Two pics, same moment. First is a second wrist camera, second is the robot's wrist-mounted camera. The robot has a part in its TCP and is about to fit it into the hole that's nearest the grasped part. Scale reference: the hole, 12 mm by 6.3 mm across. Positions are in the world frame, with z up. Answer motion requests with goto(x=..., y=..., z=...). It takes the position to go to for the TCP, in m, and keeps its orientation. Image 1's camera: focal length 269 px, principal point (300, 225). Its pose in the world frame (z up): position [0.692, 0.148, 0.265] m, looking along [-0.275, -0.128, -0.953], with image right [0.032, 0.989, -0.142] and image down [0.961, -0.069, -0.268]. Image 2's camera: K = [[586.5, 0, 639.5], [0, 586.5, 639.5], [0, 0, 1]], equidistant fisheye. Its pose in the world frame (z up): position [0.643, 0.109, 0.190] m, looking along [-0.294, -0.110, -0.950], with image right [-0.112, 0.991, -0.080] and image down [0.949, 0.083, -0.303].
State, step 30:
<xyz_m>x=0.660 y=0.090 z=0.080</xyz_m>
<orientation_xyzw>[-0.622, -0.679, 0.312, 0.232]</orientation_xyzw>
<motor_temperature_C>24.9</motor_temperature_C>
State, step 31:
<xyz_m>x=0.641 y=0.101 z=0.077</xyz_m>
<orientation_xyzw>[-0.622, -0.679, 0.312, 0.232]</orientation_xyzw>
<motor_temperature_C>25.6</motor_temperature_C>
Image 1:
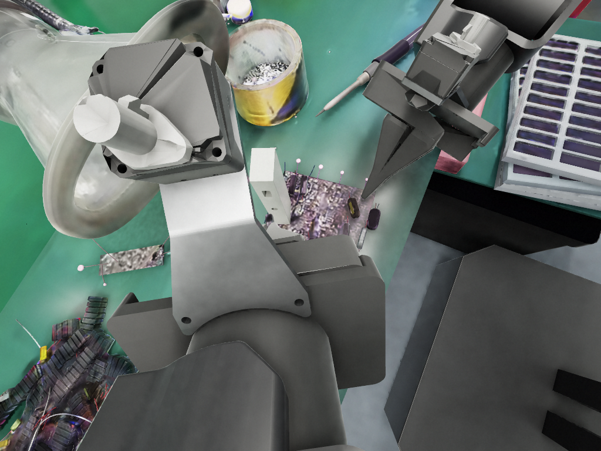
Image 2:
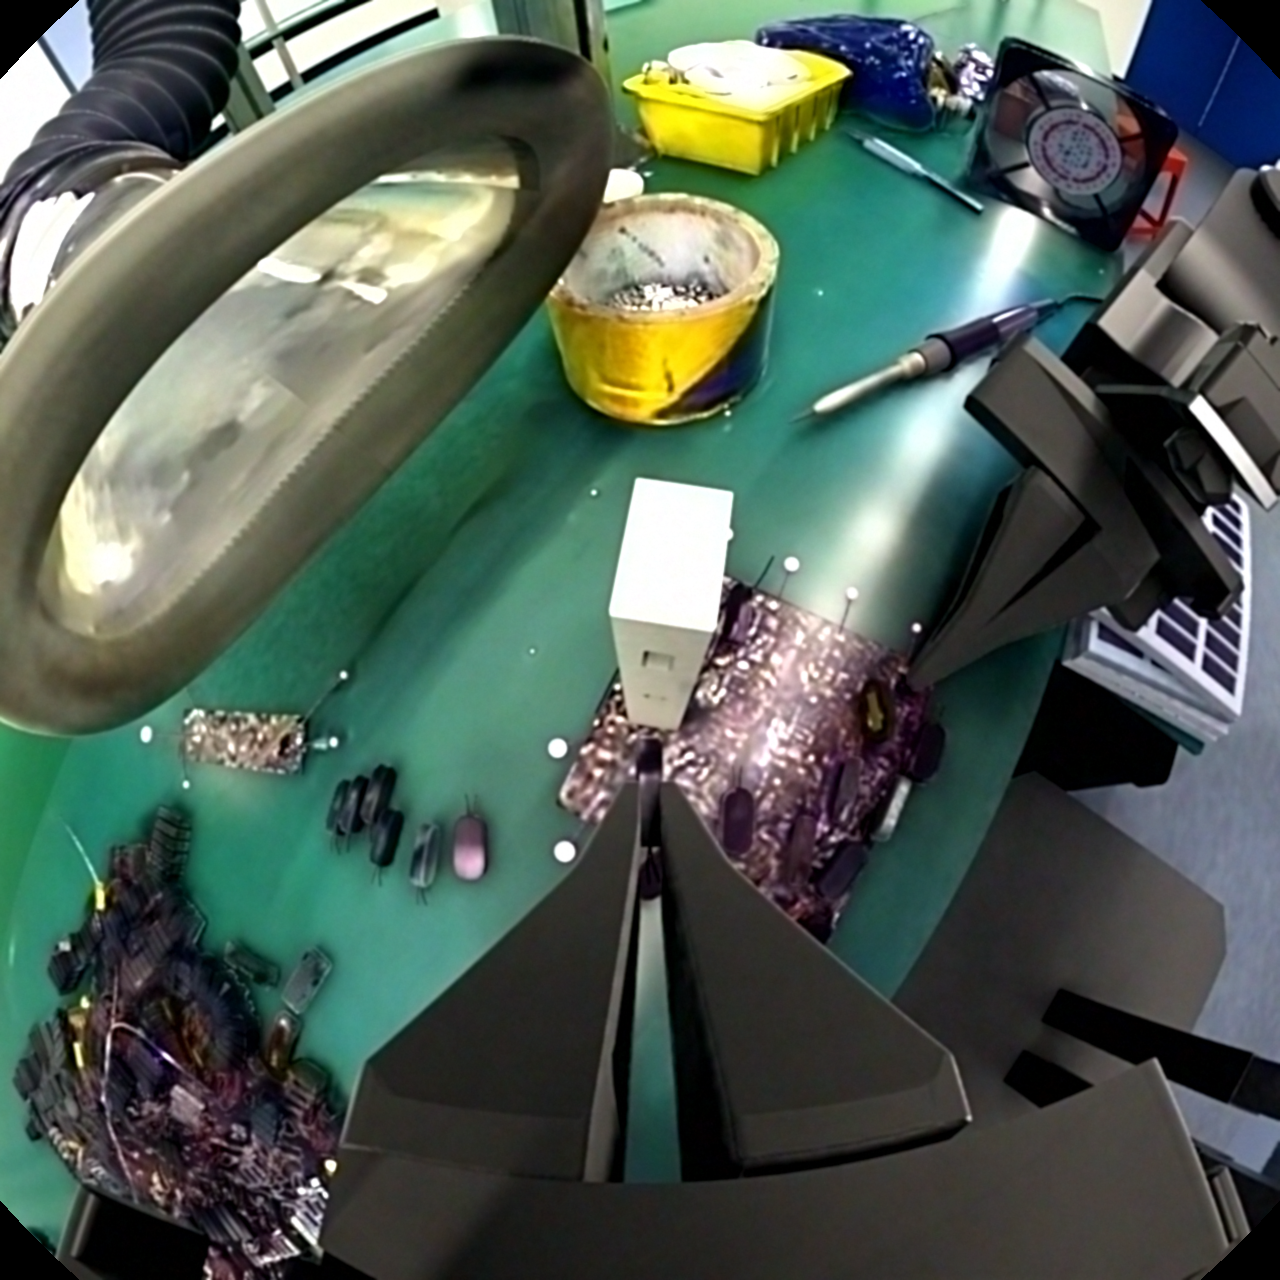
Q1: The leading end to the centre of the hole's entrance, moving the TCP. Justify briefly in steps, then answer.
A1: Now at x=0.641 y=0.101 z=0.077
Move by x=-0.013 y=0.001 z=0.008
x: 0.641 - 0.013 = 0.628
y: 0.101 + 0.001 = 0.102
z: 0.077 + 0.008 = 0.085
=> goto(x=0.628, y=0.102, z=0.085)

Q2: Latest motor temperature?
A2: 25.6 C
